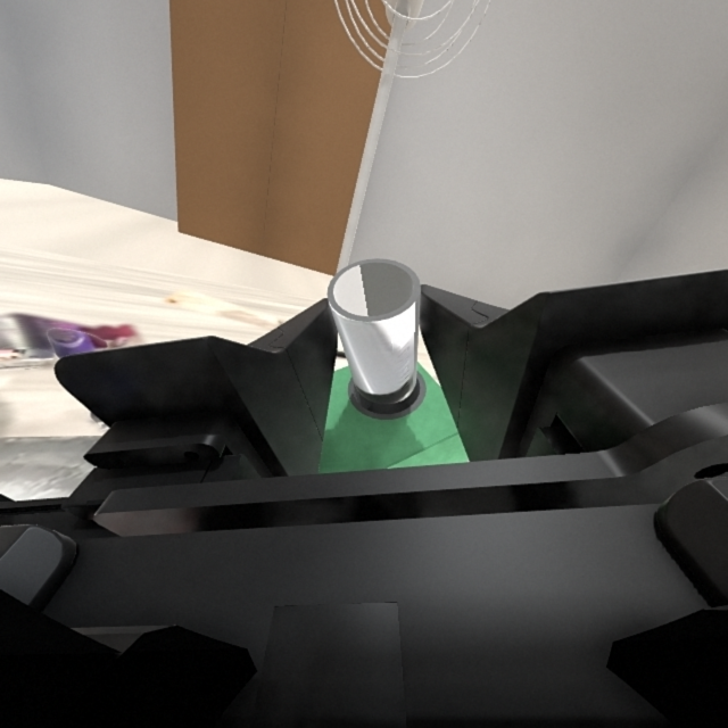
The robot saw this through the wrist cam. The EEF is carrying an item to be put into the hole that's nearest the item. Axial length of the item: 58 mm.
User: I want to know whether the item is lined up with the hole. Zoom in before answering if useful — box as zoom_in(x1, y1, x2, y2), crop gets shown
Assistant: zoom_in(290, 190, 530, 430)
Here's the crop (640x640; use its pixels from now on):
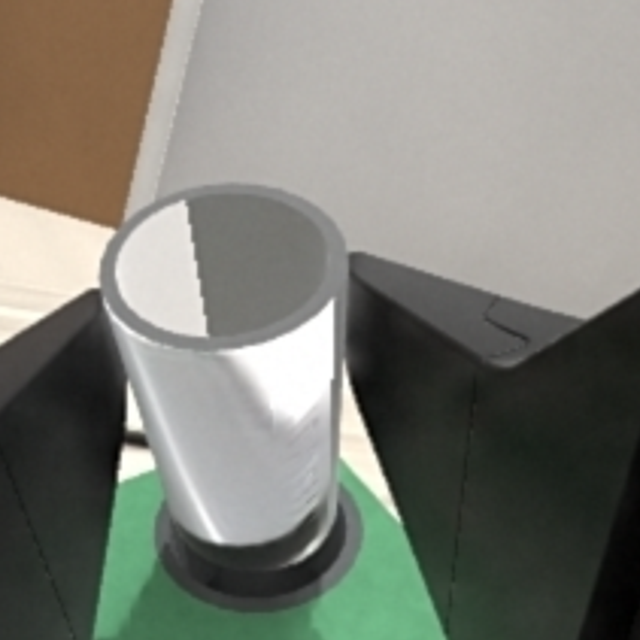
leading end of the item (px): (251, 496)
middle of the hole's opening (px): (254, 523)
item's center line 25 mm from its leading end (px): (240, 416)
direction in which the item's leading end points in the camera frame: [0.14, 0.59, 0.80]
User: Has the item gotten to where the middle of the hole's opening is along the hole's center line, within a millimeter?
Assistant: no
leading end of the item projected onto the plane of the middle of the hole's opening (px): (256, 534)
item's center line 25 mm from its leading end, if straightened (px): (237, 396)
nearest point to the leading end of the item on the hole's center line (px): (249, 486)
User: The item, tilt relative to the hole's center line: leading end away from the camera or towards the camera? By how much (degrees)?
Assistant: 11.2° away
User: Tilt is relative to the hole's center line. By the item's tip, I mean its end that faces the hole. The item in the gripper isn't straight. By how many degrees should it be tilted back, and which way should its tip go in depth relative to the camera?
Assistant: 11.2°, tip toward the camera
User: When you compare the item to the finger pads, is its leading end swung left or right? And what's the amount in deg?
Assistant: 0.1° left
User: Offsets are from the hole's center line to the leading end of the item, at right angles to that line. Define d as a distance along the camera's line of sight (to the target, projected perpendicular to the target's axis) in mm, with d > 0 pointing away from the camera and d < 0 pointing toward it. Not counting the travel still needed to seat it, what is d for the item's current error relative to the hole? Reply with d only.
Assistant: -3.0
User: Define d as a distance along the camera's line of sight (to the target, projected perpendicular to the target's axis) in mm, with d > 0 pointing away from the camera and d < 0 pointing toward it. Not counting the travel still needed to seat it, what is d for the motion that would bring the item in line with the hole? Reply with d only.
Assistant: 3.0
